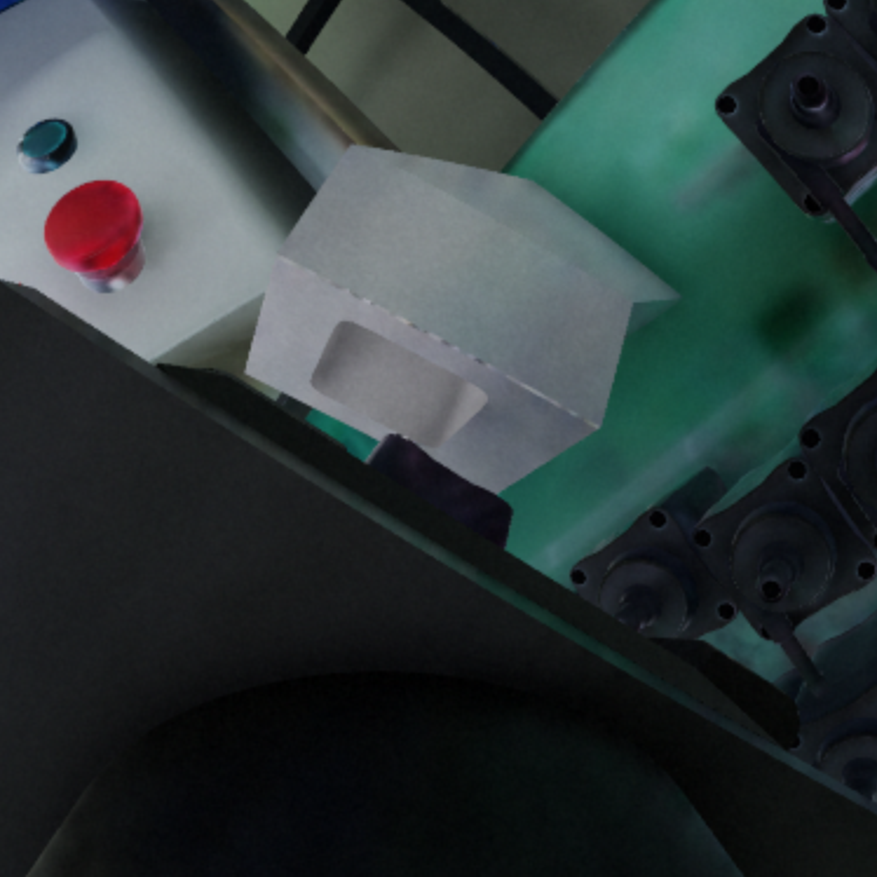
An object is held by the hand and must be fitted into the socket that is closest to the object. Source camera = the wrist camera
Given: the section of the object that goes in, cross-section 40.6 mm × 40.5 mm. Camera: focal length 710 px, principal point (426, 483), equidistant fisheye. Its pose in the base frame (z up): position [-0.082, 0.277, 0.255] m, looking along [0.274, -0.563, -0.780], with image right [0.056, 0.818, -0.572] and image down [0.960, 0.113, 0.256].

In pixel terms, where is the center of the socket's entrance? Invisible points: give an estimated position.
(392, 390)
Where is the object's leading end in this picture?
(421, 512)
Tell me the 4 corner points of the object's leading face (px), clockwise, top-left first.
(389, 424), (521, 508), (448, 587), (331, 516)
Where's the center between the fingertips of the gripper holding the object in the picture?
(378, 609)
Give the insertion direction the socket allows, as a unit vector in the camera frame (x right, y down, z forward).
[0.34, -0.85, 0.40]
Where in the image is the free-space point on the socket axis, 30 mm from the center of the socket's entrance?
(350, 483)
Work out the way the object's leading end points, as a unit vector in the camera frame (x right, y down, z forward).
[0.29, -0.60, 0.75]
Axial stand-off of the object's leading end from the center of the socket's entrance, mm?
30 mm
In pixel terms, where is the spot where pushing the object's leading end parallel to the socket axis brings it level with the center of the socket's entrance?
(458, 417)
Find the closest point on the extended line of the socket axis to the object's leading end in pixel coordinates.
(350, 483)
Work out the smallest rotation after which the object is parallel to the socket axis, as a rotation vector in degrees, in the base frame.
[9, 22, -10]
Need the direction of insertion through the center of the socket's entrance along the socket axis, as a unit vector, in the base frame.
[-0.69, -0.04, -0.72]
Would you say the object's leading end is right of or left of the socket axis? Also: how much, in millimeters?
20 mm right
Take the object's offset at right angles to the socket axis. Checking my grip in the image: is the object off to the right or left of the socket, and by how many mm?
Right, 20 mm
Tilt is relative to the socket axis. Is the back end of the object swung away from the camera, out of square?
No
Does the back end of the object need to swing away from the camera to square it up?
Yes
